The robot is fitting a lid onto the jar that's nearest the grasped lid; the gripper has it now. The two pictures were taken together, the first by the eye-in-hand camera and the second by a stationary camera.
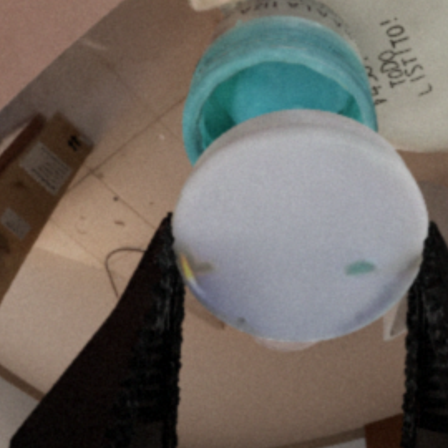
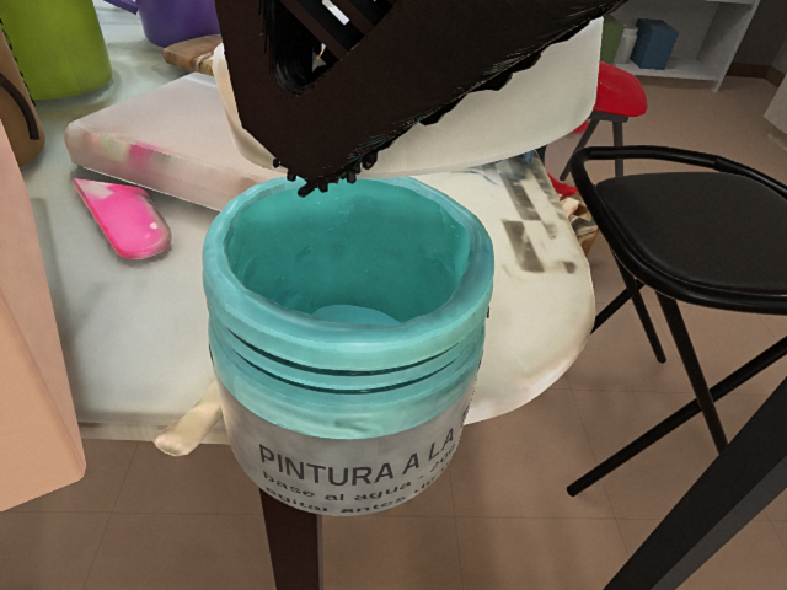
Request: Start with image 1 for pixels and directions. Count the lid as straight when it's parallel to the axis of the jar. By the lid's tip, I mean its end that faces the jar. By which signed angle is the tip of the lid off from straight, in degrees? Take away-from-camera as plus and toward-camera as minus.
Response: +13°

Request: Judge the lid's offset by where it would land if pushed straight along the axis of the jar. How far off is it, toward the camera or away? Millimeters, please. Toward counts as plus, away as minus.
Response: -7.8 mm

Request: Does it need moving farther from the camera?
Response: No.

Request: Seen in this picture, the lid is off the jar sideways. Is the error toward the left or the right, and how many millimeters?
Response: Toward the right, 6.4 mm
